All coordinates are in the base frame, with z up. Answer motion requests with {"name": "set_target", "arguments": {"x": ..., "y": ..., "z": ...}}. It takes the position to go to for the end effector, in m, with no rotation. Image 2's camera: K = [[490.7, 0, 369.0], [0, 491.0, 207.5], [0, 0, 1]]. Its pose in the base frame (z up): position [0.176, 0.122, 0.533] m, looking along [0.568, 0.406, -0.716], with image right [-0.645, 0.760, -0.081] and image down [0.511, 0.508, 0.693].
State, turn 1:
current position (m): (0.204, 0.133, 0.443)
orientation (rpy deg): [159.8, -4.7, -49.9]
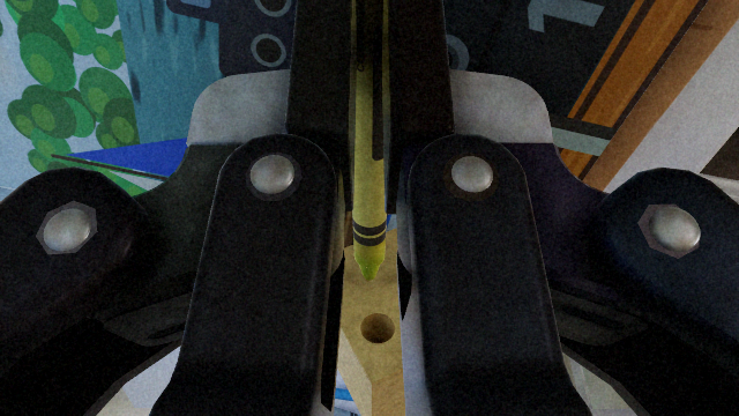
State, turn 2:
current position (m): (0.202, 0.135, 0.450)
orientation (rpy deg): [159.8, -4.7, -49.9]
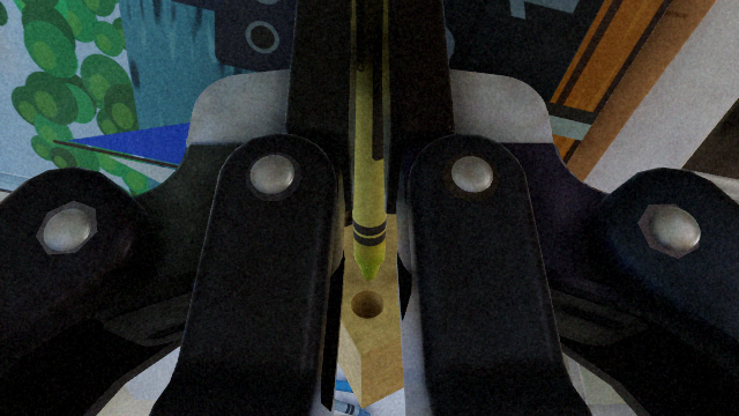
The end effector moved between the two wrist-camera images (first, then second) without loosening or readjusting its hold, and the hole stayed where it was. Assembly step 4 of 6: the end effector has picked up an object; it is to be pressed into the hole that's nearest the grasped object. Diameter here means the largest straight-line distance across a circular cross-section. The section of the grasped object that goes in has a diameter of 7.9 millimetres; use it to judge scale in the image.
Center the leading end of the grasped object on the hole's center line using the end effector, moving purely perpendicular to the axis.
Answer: {"name": "set_target", "arguments": {"x": 0.202, "y": 0.135, "z": 0.457}}
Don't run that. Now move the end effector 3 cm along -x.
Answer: {"name": "set_target", "arguments": {"x": 0.172, "y": 0.135, "z": 0.450}}
